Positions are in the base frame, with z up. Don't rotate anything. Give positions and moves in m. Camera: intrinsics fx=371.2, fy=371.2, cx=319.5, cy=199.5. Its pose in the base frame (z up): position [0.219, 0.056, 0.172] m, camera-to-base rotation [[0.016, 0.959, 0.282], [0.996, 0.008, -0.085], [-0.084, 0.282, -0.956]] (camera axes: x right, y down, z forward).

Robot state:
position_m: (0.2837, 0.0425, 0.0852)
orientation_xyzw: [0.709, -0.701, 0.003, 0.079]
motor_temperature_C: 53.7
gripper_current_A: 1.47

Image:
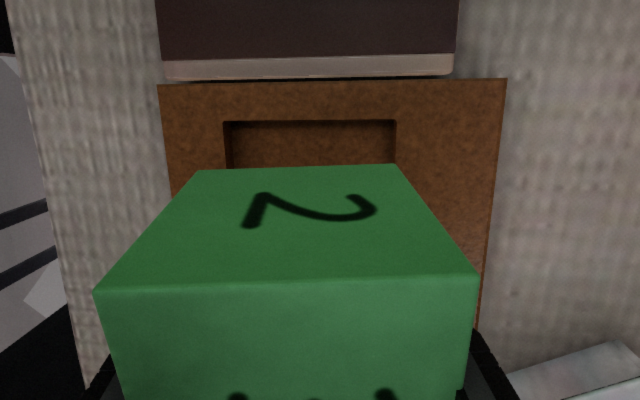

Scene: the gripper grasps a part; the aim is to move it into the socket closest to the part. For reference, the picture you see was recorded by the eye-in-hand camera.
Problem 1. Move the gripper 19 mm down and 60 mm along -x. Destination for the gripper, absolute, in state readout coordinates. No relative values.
(0.2237, 0.0425, 0.0662)
